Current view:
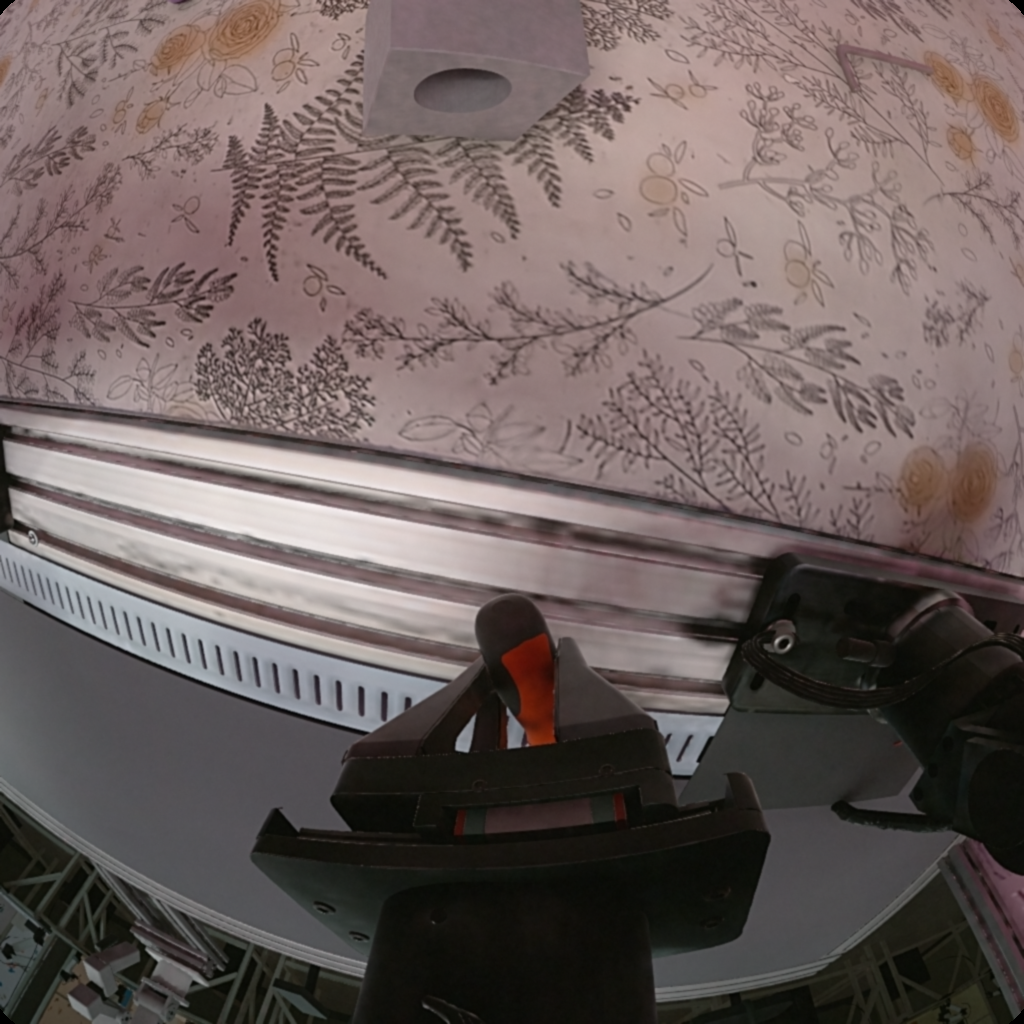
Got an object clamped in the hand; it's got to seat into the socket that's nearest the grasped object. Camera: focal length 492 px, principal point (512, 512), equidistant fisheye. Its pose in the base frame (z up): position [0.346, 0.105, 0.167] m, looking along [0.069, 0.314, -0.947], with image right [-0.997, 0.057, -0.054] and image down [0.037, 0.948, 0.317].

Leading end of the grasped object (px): (502, 606)
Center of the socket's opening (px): (462, 92)
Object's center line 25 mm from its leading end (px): (523, 664)
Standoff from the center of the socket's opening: 149 mm
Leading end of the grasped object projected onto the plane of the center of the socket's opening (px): (469, 92)
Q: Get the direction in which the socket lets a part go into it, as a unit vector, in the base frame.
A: [0.00, -1.00, 0.00]
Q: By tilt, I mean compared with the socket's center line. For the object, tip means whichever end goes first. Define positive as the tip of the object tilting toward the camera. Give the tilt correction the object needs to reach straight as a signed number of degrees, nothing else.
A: -8
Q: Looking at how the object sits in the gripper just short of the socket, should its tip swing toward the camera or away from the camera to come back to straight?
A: Its tip should swing 8° away from the camera.
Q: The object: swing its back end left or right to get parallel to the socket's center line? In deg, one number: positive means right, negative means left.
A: -13
